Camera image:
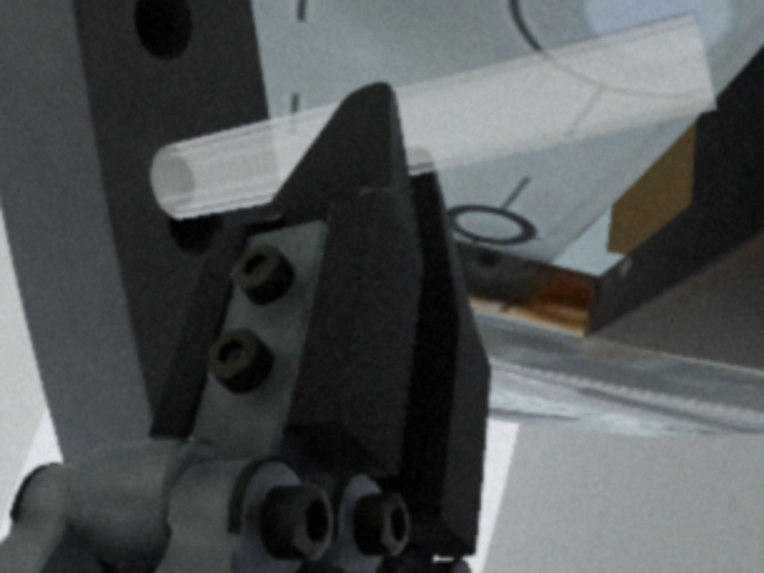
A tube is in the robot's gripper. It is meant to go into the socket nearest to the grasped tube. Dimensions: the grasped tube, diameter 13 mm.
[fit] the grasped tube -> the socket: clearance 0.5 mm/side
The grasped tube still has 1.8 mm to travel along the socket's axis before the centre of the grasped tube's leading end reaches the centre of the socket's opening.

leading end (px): (176, 181)
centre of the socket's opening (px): (197, 217)
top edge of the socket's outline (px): (197, 179)
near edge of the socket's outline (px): (168, 217)
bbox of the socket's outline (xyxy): [169, 179, 223, 255]
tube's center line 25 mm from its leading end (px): (296, 155)
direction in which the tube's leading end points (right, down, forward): [-0.82, 0.22, 0.53]
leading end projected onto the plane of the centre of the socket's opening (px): (169, 181)
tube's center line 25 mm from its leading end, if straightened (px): (287, 181)
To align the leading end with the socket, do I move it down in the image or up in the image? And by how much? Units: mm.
6 mm down
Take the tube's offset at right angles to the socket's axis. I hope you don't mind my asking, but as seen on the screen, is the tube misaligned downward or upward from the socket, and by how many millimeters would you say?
Upward, 6 mm
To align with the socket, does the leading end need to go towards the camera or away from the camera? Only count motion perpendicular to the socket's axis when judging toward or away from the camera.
away
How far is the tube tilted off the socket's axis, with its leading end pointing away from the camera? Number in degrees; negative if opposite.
-6.1
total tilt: 11.1 degrees
